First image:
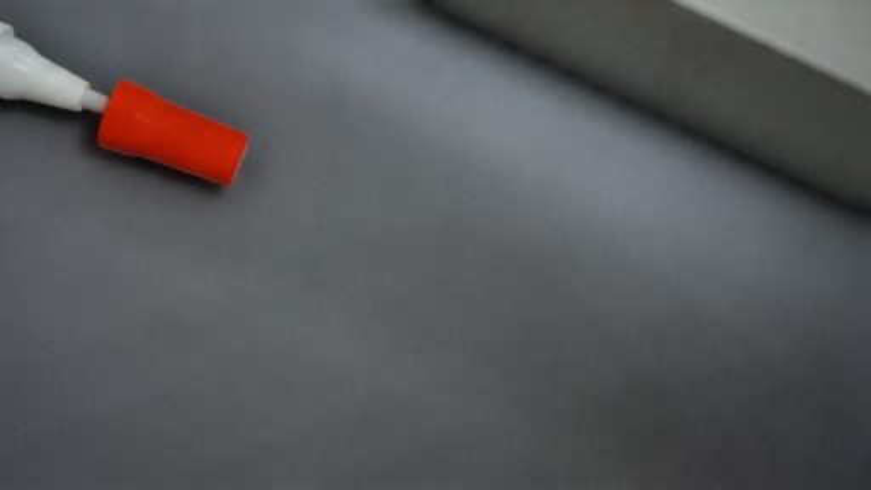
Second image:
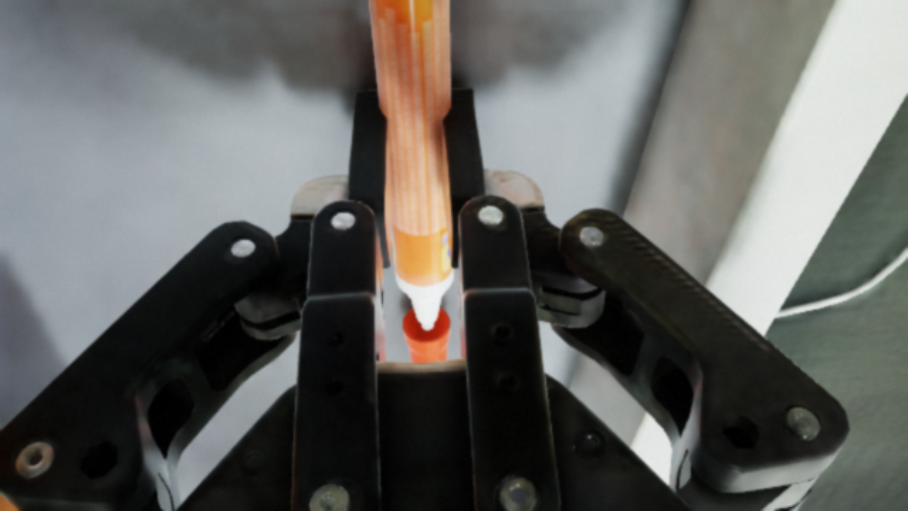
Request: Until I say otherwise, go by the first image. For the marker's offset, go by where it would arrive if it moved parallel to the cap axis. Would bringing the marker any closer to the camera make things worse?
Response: Yes
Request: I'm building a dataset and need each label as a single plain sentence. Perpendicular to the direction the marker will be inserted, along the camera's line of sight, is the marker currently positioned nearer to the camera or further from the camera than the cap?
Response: It is positioned nearer to the camera.
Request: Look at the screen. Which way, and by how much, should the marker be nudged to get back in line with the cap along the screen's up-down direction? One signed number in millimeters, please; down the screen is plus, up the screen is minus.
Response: +0.8 mm
